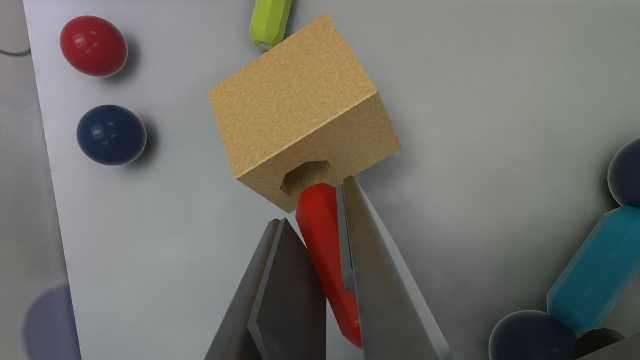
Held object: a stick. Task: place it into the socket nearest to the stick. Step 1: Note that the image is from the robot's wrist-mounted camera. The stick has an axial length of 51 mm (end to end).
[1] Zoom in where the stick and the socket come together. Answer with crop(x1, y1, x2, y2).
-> crop(250, 140, 410, 300)
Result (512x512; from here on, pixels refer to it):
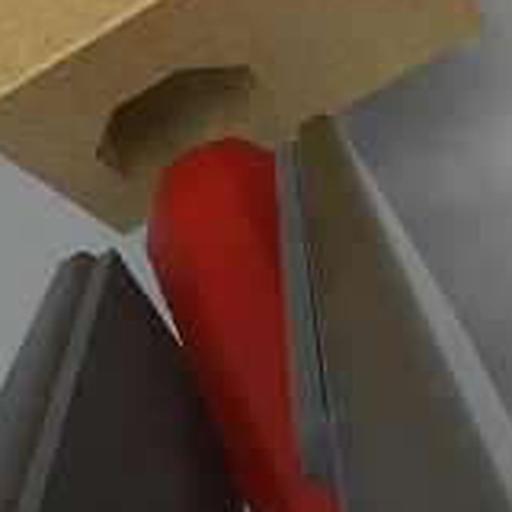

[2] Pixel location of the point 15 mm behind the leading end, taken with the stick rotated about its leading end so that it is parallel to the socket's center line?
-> (259, 288)

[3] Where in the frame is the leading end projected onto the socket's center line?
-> (196, 150)

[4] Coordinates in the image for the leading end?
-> (205, 166)

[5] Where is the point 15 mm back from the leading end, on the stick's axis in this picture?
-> (261, 291)

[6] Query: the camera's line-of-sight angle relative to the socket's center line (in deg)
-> 58

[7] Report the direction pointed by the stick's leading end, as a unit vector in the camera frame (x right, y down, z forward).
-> [-0.37, -0.80, 0.46]

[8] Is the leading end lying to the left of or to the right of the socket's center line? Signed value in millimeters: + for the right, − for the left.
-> 0.2

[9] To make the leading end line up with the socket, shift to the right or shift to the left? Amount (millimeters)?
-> 0.2 mm left

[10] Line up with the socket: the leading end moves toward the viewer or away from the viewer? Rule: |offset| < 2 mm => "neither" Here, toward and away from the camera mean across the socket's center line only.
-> toward

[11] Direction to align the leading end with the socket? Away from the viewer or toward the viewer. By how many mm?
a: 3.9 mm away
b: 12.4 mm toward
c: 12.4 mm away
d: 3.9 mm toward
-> d

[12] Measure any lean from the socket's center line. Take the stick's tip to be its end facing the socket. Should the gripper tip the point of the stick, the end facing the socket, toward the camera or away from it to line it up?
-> Away from it

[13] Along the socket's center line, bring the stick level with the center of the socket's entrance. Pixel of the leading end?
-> (194, 142)

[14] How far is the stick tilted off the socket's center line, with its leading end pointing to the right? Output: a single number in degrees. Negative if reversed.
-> 0

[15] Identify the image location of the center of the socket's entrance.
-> (185, 125)

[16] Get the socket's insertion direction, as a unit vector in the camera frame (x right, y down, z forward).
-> [-0.36, -0.78, 0.52]

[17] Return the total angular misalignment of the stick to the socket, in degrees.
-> 4

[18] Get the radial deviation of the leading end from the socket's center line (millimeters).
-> 3.9
